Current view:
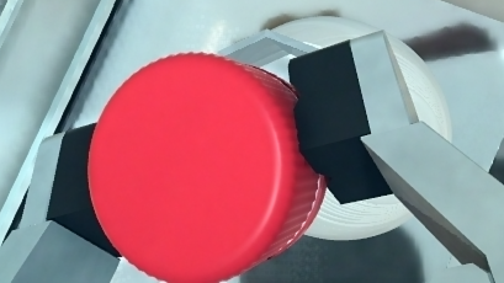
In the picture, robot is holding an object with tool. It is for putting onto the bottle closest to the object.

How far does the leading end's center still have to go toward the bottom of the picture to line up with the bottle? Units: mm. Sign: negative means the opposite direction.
-10.4

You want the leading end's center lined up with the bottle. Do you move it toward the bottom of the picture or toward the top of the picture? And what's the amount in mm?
10.4 mm up

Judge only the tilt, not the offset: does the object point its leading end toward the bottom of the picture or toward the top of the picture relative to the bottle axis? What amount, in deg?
1.3° up

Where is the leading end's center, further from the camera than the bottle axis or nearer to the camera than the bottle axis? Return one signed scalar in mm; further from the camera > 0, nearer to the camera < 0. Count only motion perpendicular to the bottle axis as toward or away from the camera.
2.7

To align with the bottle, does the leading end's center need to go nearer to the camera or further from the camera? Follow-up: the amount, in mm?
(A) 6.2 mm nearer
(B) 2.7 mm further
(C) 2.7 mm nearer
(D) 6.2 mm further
C
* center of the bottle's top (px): (265, 102)
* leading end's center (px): (234, 160)
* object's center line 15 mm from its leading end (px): (199, 162)
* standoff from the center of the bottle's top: 3.9 mm
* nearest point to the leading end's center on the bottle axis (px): (258, 100)
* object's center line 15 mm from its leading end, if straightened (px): (199, 160)
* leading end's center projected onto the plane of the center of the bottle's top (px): (242, 160)
